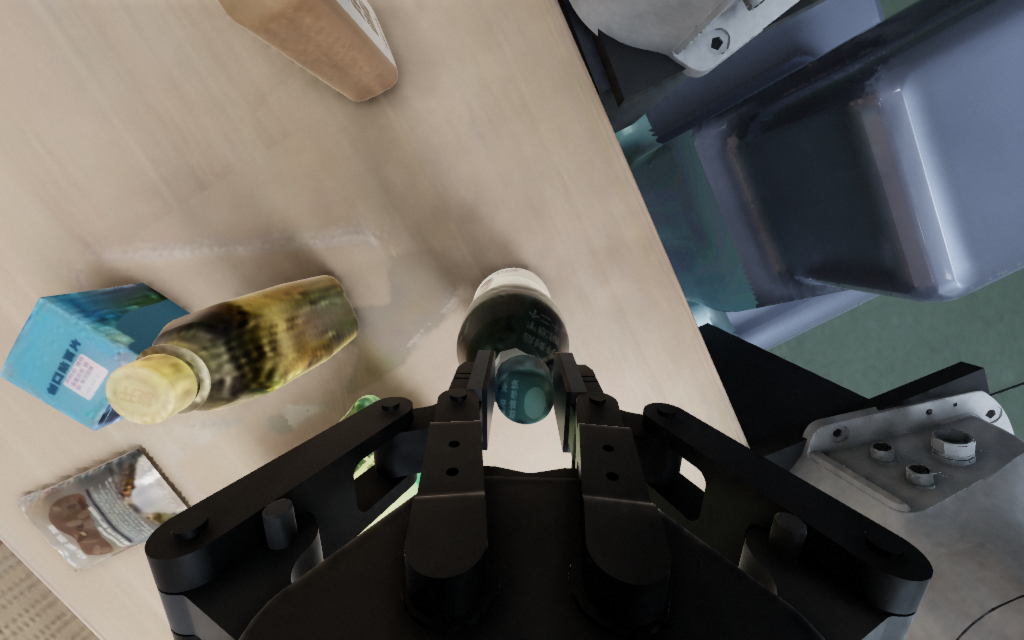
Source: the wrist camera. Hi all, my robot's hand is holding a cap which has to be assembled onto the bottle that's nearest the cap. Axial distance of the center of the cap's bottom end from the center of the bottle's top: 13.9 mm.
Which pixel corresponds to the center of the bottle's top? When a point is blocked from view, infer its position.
(513, 376)
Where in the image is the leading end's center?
(523, 380)
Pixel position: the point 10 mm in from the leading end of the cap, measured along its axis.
(524, 392)
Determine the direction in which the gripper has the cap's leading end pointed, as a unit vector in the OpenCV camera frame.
[0.00, -0.30, 0.95]
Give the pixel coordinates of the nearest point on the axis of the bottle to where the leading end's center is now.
(513, 388)
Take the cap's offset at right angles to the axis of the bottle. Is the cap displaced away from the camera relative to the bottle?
No
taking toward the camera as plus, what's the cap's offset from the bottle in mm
+3.4 mm
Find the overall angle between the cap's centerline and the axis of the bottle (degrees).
4
